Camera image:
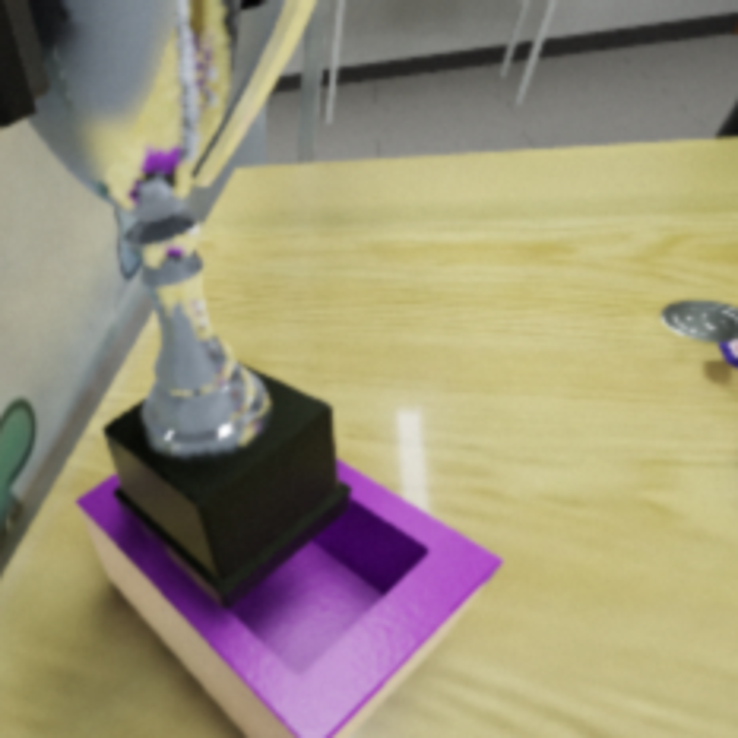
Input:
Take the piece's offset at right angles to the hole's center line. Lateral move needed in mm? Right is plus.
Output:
17 mm
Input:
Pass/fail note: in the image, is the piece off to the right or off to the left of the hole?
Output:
Off to the left
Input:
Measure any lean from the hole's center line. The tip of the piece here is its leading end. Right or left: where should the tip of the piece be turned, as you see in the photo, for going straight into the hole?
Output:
left
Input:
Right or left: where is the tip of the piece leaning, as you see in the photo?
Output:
right
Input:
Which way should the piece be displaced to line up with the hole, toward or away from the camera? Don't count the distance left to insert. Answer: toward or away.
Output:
toward
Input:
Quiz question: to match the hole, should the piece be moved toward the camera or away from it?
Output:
Toward it
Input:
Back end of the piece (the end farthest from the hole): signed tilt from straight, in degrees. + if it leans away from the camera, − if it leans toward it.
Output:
2°
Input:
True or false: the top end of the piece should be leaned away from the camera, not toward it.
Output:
False
